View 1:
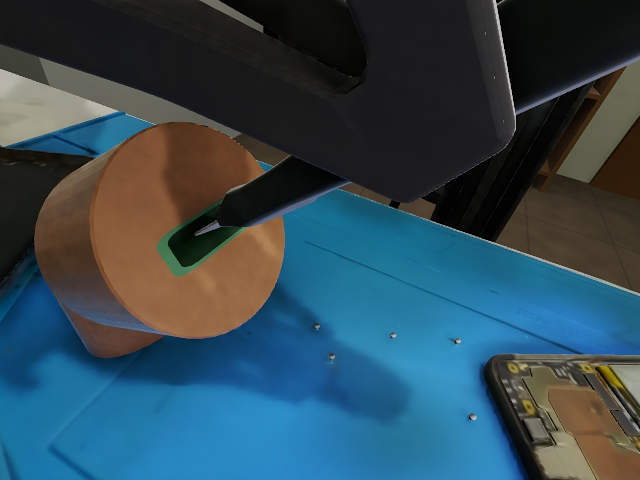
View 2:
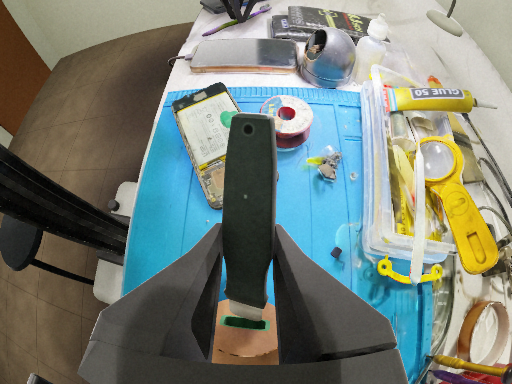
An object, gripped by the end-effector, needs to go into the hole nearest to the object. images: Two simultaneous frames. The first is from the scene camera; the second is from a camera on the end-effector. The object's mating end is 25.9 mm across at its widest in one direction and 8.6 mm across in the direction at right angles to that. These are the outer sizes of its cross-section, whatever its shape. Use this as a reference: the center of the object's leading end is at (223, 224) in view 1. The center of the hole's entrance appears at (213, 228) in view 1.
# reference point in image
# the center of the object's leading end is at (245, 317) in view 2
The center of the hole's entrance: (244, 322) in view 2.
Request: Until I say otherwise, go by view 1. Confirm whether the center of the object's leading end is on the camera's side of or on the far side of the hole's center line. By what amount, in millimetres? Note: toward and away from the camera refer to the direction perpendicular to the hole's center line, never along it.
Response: 0.2 mm to the camera's side
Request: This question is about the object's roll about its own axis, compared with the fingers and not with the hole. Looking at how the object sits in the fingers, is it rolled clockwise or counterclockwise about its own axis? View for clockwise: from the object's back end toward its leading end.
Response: clockwise
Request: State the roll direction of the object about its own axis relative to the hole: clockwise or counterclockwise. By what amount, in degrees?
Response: 13 deg clockwise
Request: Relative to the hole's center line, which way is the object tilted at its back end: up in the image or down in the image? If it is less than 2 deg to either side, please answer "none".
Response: up
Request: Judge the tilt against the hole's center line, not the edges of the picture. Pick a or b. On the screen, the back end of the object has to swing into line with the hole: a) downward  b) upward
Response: a
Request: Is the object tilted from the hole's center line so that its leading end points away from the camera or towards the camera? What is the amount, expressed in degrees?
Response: 5 deg away
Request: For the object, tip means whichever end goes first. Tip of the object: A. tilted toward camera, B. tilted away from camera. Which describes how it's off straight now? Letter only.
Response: B
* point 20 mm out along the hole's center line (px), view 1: (263, 219)
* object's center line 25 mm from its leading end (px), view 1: (282, 192)
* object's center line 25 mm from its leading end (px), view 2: (246, 292)
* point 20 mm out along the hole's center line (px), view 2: (246, 299)
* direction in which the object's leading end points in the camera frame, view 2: [-0.05, 0.92, 0.38]
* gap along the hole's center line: 5.1 mm
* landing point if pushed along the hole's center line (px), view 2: (244, 323)
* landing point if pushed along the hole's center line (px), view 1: (212, 227)
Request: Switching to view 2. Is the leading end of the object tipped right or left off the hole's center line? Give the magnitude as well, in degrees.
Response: 0 deg
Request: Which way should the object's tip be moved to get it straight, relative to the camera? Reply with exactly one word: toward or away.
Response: toward
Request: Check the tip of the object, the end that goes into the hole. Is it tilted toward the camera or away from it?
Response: Away from it
